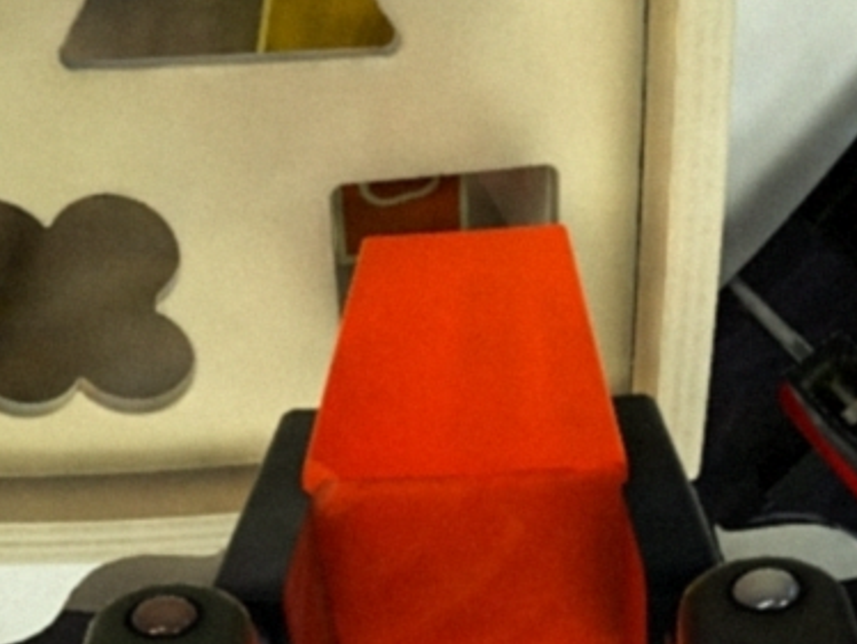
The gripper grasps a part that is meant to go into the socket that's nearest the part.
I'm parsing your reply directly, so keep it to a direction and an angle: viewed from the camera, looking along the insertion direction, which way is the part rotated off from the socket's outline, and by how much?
counterclockwise 3°
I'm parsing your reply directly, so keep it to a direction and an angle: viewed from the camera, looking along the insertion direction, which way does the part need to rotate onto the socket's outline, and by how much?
clockwise 3°
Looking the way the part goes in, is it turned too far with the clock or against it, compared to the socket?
Against it
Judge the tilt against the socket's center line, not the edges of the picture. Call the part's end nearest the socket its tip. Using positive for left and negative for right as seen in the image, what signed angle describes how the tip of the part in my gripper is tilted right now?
-10°
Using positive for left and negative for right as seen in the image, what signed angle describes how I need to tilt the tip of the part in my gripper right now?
10°
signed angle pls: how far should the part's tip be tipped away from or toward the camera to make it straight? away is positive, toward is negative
-9°
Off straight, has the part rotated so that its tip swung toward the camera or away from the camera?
Away from the camera
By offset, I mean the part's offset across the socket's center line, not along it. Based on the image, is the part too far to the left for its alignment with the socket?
No
